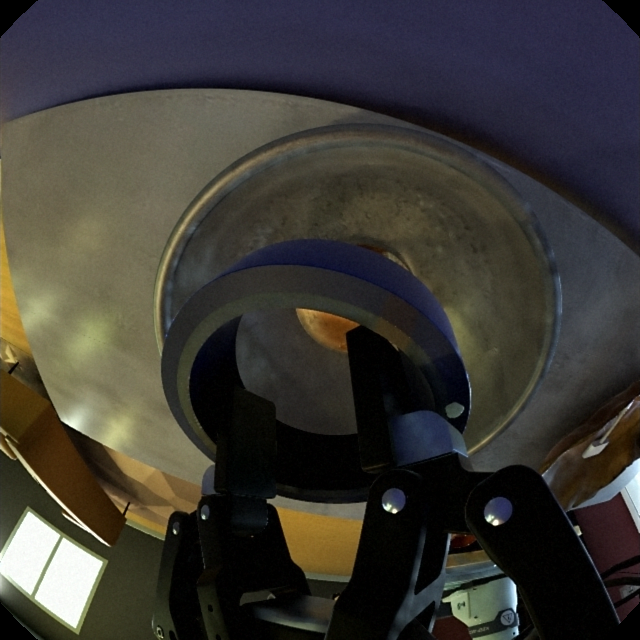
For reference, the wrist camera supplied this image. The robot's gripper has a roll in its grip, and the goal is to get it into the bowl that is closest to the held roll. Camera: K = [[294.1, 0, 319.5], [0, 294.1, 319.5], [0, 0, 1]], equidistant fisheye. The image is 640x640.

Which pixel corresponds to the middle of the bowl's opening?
(361, 375)

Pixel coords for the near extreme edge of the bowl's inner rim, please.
(371, 138)

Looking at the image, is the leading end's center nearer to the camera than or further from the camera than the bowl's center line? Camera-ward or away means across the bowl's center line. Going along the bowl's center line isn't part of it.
nearer

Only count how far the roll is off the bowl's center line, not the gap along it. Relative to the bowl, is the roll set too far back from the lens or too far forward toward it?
Too far forward toward the lens, 14.6 mm.

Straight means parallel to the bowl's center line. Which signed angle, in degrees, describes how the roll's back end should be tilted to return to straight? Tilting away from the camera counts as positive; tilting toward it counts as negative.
+2°

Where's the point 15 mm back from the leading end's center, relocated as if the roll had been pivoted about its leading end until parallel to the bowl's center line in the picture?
(316, 408)

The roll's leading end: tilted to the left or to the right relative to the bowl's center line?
right

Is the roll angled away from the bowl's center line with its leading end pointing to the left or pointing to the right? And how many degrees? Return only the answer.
4° right

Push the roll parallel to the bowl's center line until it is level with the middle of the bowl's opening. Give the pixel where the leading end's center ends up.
(325, 346)

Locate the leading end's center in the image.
(320, 378)

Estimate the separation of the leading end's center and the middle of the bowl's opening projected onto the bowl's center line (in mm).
20.7

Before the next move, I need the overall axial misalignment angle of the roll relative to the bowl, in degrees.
4
